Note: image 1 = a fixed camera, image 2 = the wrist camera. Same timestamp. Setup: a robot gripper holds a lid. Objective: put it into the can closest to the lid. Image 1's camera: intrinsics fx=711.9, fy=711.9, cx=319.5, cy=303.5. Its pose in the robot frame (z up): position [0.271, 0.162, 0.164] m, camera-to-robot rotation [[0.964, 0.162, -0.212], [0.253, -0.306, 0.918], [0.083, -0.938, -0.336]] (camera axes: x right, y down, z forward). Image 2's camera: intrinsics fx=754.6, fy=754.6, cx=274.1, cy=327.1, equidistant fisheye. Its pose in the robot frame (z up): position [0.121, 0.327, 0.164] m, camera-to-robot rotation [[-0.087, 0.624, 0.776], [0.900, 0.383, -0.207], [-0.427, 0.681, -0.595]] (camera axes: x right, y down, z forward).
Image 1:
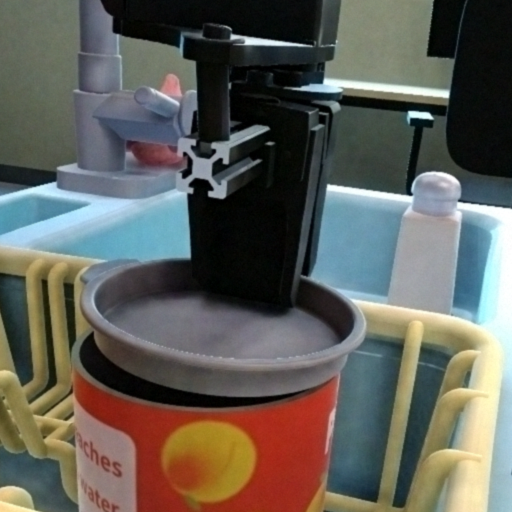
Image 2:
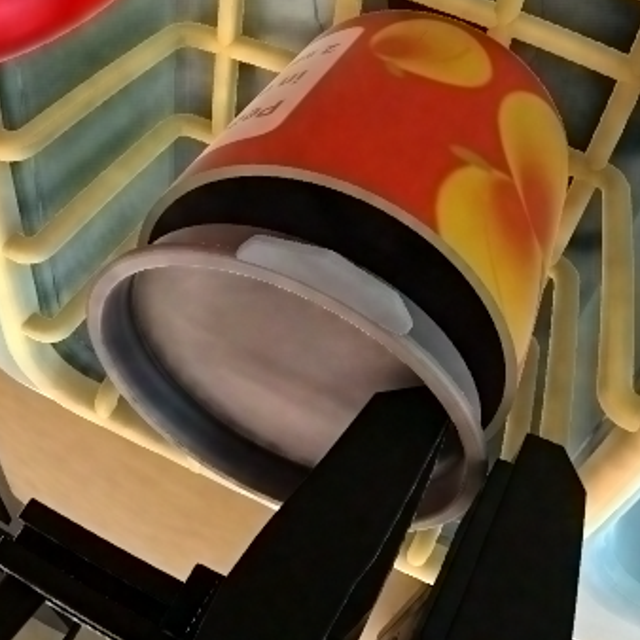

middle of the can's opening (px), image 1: (210, 349)
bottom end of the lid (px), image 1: (224, 336)
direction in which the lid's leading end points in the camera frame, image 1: [-0.15, 0.93, 0.34]
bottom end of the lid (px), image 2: (295, 371)
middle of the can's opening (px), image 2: (313, 339)
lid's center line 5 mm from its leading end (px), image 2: (282, 396)
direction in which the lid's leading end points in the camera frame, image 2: [0.43, -0.72, 0.55]
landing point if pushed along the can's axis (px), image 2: (306, 352)
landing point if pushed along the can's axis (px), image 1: (223, 352)

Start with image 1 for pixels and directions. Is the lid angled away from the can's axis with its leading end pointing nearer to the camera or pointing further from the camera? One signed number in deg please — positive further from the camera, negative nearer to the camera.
1.1

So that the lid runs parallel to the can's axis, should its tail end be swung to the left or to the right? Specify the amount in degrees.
3.5 degrees left

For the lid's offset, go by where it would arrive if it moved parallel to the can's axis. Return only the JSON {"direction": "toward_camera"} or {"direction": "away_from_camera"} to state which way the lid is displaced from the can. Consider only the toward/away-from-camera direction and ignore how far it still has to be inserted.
{"direction": "toward_camera"}

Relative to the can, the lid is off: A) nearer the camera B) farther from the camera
A

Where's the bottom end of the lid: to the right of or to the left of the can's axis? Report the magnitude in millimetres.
3 mm right

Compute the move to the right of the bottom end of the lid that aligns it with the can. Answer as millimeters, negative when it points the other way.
-3

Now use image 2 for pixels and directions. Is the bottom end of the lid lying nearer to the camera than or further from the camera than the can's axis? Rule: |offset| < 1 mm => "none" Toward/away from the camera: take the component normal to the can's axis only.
further

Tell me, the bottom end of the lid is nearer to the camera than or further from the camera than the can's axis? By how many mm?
4 mm further
